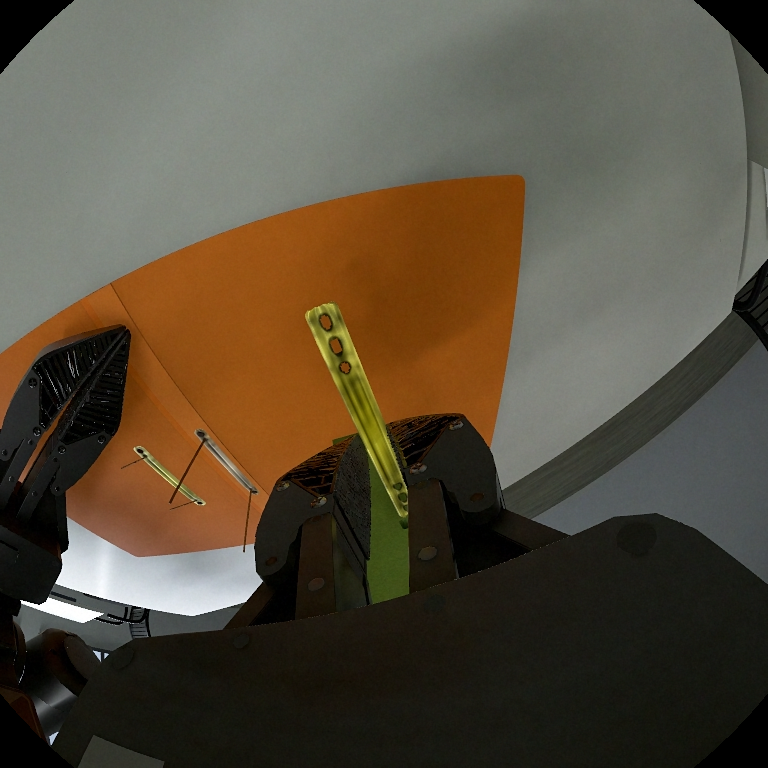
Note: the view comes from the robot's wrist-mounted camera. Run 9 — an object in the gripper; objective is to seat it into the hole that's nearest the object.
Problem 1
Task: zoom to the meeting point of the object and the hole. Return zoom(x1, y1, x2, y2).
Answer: zoom(350, 450, 450, 550)
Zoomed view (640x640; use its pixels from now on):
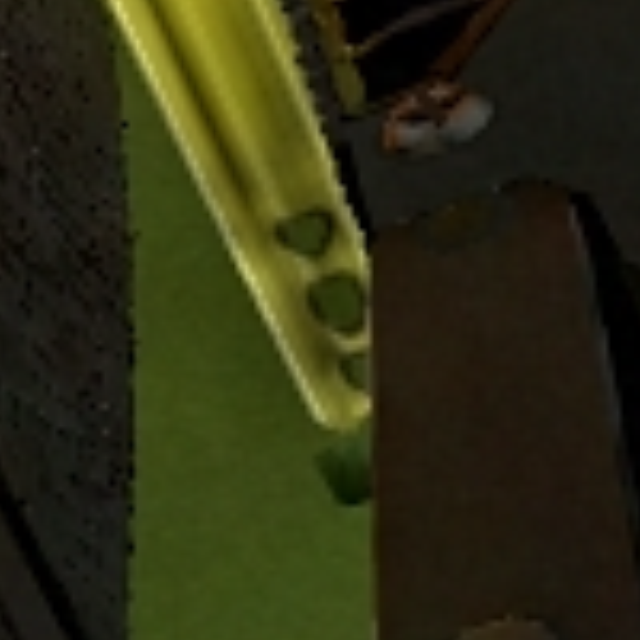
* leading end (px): (388, 411)
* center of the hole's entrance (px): (410, 455)
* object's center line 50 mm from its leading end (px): (232, 70)
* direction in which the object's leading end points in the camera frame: [0.30, 0.80, 0.52]
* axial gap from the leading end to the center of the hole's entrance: 7 mm
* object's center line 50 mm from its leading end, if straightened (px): (328, 185)
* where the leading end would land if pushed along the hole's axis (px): (395, 436)
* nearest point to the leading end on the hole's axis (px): (404, 431)
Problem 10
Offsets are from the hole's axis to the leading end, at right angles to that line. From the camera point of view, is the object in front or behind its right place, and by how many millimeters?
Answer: Behind, 2 mm
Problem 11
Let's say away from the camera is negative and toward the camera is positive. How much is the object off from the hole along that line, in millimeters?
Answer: -2 mm
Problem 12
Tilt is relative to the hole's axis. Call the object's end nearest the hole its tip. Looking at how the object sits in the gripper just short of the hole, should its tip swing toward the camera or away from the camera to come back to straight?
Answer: Its tip should swing 15° away from the camera.
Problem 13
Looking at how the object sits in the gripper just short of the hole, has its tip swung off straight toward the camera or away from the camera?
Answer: Its tip has swung 15° toward the camera.
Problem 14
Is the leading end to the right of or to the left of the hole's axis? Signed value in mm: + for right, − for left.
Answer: -1
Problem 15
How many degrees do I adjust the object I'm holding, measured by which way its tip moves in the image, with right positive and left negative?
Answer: -6°
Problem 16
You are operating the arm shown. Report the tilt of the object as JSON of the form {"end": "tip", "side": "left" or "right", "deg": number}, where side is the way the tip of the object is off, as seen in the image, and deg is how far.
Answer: {"end": "tip", "side": "right", "deg": 6}
